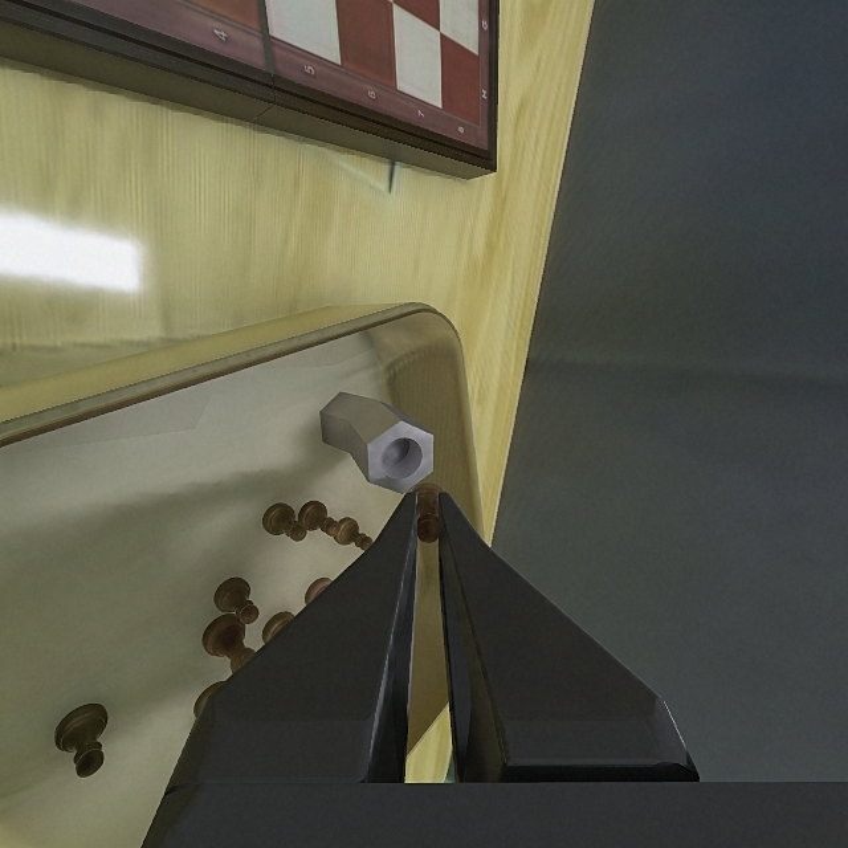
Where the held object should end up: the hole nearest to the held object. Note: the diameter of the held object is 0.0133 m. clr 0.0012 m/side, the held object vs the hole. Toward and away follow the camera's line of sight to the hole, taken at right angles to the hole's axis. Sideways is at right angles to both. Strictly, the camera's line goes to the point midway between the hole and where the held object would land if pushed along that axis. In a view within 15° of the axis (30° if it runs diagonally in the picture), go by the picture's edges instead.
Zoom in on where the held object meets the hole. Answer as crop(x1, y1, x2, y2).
crop(330, 410, 500, 580)
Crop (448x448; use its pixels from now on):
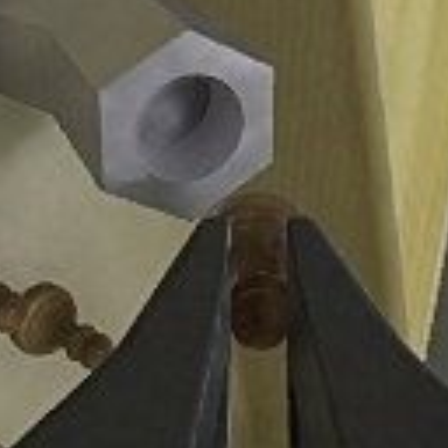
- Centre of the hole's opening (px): (189, 129)
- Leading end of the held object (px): (257, 237)
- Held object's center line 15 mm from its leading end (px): (257, 306)
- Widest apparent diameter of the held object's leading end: 107 px
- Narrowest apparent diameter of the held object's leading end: 93 px
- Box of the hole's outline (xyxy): [133, 74, 243, 182]
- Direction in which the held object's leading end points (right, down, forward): [0.01, -0.33, 0.94]
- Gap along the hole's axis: 16.4 mm
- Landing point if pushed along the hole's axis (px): (209, 183)
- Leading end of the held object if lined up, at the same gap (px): (236, 179)
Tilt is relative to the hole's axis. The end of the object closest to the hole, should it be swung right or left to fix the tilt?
It should be swung left.
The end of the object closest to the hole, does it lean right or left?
It leans right.
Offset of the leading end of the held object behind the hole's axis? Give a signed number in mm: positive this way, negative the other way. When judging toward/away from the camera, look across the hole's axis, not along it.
8.5
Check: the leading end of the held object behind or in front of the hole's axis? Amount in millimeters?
8.5 mm behind
